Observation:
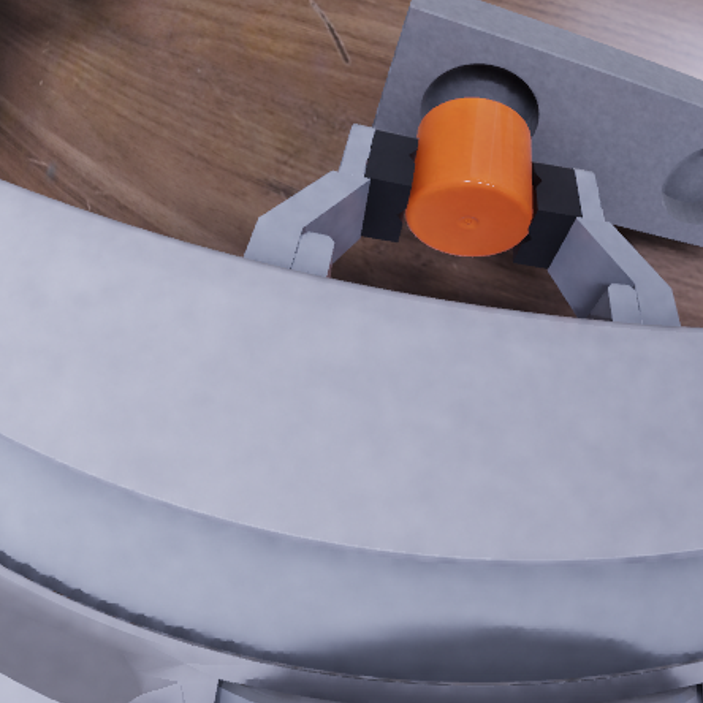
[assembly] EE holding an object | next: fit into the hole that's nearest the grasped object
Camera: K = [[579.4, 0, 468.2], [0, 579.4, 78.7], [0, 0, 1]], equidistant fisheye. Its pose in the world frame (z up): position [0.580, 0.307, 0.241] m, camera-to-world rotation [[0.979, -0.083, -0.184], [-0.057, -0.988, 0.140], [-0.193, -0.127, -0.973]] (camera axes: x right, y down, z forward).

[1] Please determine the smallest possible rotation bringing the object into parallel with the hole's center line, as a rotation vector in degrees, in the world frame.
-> [-9, 1, 1]
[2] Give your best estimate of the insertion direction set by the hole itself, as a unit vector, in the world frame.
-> [-0.06, 0.62, -0.78]
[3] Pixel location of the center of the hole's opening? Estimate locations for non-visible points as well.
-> (479, 115)
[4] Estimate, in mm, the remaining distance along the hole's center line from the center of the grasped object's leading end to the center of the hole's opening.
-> 15.0 mm
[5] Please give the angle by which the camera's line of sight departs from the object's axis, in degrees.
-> 45
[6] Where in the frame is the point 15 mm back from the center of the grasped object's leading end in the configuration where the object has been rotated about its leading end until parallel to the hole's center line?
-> (470, 181)
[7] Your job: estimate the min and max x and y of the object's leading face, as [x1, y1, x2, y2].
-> [417, 97, 530, 177]
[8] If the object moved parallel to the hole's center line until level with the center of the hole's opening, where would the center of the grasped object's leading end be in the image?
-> (476, 105)
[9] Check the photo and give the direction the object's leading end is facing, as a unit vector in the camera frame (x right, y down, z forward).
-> [0.05, -0.63, 0.77]
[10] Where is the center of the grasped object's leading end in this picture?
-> (473, 140)
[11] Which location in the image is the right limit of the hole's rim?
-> (538, 120)
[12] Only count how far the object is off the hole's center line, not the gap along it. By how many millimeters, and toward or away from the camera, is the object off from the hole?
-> 3.2 mm toward the camera.
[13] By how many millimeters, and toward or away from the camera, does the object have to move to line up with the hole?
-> 3.2 mm away from the camera.
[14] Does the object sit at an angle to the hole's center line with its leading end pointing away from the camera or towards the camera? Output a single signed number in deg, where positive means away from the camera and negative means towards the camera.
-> -9
